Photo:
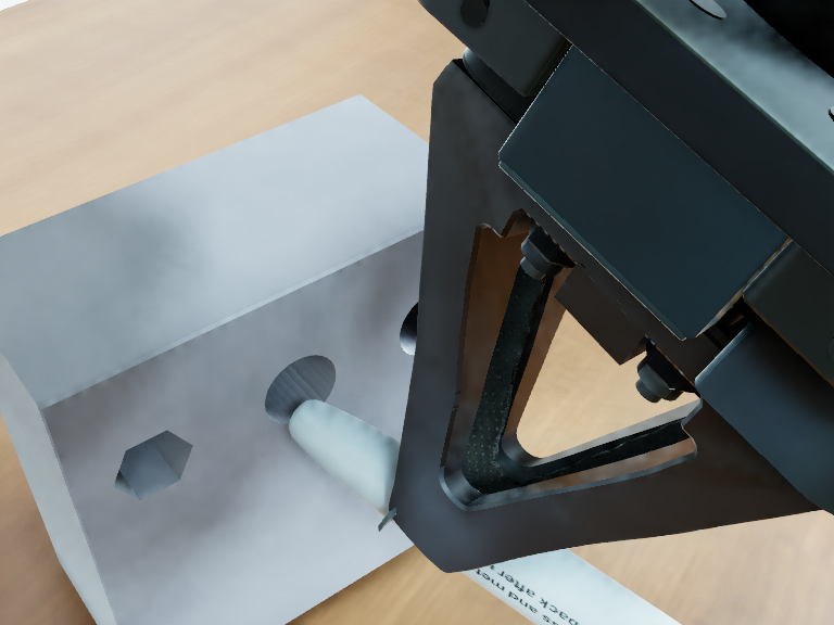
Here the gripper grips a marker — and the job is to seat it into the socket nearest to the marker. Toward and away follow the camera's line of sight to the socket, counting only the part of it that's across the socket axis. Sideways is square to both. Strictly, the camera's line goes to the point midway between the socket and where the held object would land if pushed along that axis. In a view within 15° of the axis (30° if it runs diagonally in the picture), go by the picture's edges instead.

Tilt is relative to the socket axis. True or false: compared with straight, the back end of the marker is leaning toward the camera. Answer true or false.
false

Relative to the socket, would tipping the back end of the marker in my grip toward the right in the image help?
No

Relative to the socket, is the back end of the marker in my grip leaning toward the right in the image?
Yes

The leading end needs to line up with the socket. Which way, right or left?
Right

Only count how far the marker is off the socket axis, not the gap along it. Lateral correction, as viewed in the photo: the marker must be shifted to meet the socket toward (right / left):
Right

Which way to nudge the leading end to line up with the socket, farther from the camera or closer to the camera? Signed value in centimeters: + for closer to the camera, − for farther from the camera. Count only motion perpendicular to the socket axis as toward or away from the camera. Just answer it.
0.1

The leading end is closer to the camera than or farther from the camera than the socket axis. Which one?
Farther

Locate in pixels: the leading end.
[299, 414]

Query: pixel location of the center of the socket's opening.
[301, 389]

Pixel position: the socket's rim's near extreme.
[282, 369]

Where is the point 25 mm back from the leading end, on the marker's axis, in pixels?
[408, 489]

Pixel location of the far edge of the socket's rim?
[318, 408]

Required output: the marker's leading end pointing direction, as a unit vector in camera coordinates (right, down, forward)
[-0.78, -0.46, 0.42]

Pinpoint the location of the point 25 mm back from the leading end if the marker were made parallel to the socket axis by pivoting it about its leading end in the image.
[379, 503]

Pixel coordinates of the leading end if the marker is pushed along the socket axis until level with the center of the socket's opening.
[291, 405]
